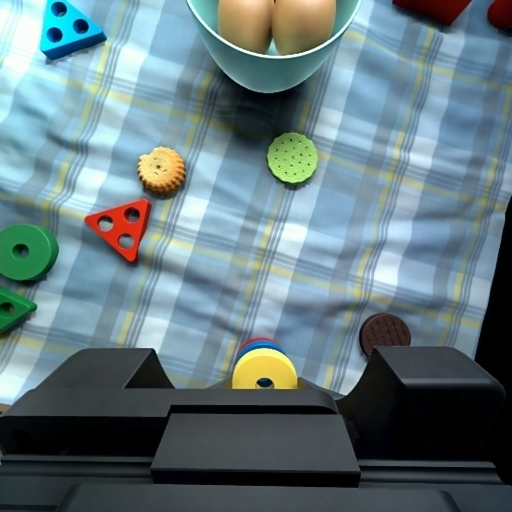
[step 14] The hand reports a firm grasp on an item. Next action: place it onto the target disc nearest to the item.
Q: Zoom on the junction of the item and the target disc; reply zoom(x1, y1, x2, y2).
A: zoom(190, 290, 330, 430)
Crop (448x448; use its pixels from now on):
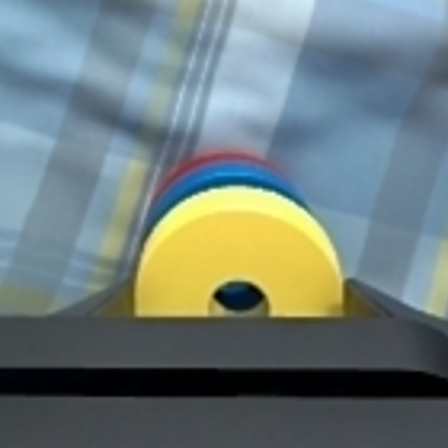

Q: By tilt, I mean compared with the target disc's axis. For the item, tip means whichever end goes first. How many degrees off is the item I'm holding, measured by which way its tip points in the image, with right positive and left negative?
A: 5.5°

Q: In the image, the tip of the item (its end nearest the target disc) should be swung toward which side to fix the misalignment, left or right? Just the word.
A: left

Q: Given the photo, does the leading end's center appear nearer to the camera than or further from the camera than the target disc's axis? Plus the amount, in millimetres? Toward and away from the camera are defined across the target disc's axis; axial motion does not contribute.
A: nearer, 4.4 mm

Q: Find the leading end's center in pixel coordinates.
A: (238, 284)

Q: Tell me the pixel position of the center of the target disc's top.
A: (233, 265)

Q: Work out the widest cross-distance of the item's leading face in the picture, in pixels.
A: 204 px

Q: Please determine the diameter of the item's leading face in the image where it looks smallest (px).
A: 192 px

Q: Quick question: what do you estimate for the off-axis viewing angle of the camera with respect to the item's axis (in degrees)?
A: 34.4°

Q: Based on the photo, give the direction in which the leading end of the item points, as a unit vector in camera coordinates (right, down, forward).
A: [0.03, -0.08, 1.00]

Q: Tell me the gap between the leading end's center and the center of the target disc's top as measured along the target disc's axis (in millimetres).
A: 16.2 mm

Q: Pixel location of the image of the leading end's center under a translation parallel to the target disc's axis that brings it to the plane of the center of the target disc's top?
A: (232, 247)
